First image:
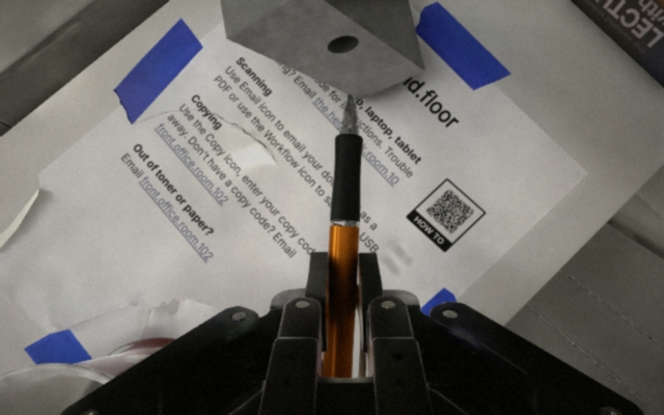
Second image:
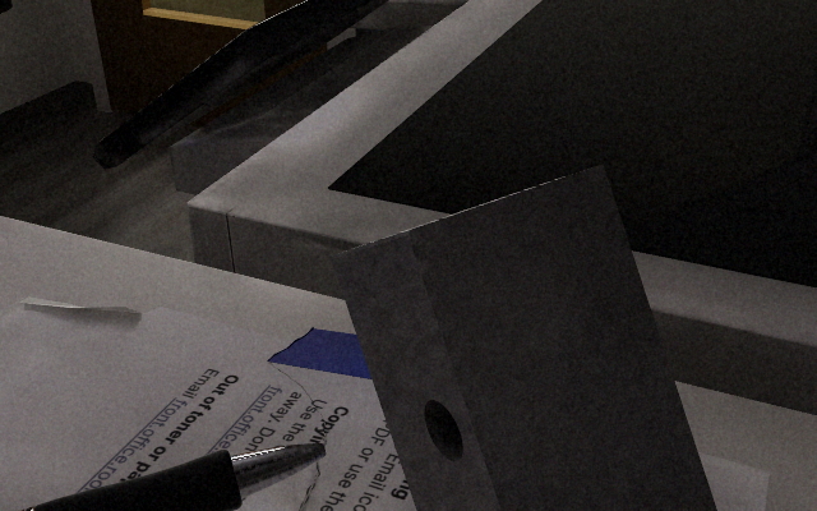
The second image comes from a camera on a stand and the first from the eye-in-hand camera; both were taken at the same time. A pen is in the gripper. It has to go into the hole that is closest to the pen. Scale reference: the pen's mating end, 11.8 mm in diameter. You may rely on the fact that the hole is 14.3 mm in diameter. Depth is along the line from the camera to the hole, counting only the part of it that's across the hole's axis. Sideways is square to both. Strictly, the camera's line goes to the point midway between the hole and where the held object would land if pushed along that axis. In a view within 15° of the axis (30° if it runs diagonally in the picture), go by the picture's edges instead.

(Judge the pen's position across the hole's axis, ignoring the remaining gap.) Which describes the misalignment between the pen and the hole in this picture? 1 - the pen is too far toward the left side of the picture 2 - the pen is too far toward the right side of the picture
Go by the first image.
1
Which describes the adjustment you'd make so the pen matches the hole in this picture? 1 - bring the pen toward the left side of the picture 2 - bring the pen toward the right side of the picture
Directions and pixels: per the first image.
2
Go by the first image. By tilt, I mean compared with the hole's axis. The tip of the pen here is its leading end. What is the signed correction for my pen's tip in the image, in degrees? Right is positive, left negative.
-14.0°
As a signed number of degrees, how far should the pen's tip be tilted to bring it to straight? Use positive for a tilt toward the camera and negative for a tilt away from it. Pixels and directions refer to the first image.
-2.6°
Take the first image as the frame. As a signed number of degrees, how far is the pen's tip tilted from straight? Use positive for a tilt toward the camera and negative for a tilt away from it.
+2.6°
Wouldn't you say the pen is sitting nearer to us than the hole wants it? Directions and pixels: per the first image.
Yes
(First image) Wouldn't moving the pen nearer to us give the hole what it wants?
No
